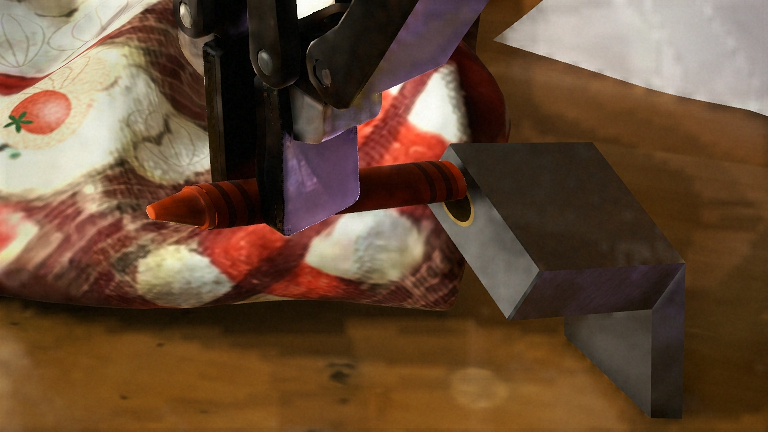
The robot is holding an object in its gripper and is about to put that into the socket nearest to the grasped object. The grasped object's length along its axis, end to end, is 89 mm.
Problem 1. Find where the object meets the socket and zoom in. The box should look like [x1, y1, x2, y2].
[290, 50, 530, 290]
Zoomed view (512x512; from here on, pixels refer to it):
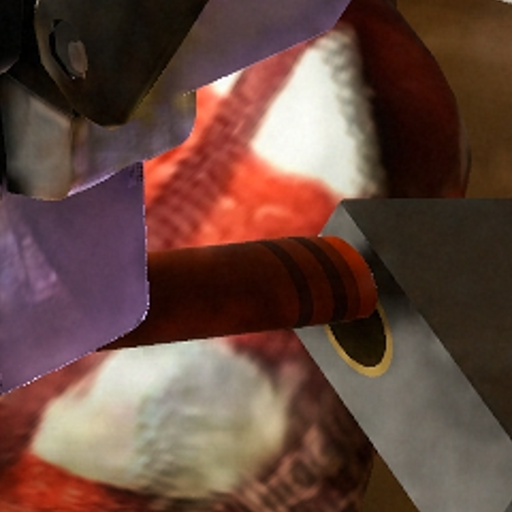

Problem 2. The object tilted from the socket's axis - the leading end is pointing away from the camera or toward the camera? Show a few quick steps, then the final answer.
If it were straight, the object would be seen about 48° from end-on
It's seen about 45° from end-on
Its back end leans 48 - 45 = 3° toward the camera, so its leading end points away from the camera
=> Away

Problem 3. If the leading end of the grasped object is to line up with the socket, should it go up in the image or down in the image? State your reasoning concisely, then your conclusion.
Leading end at x=349, y=276, socket at x=353, y=319
Gap along the axis ≈ 2.9 mm
Pushed straight in, it lands at x=369, y=275
Its miss has a component of 43.3 px up in the image
Scale that way ≈ 9.07 px/mm
Offset = 43.3 / 9.07 = 4.8 mm
=> Down

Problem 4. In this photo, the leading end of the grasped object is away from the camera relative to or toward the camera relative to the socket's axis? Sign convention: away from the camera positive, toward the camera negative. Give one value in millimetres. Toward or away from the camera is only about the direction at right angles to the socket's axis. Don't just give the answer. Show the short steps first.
Leading end at x=349, y=276, socket at x=353, y=319
Gap along the axis ≈ 2.9 mm
Pushed straight in, it lands at x=369, y=275
Its miss has a component of 16.7 px toward the camera
Scale that way ≈ 6.05 px/mm
Offset = 16.7 / 6.05 = 2.8 mm
=> -2.8

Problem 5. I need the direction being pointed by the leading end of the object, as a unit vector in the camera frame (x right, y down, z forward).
[0.72, -0.09, 0.69]

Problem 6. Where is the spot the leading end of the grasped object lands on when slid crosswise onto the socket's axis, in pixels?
x=333, y=320

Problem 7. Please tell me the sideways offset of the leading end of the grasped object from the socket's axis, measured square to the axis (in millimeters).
5.5 mm
